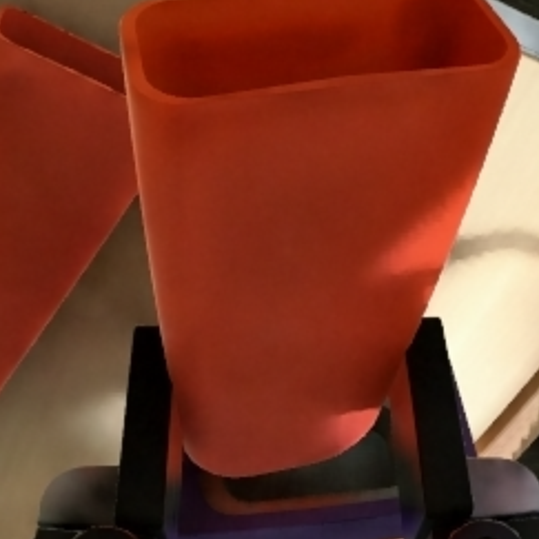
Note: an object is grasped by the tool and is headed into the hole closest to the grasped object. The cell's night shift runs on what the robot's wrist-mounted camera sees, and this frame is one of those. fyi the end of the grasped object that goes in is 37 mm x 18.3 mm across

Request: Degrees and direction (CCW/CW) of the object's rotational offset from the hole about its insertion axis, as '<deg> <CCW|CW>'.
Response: 6 CCW

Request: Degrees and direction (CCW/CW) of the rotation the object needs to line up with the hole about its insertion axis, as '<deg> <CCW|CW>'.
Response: 6 CW

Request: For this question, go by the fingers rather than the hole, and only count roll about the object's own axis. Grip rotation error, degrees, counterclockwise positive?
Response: +13°

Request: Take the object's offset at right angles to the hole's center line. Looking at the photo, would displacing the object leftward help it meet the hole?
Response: No

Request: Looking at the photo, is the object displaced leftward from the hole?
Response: Yes

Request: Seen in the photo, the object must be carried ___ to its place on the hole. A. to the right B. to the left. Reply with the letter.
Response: A
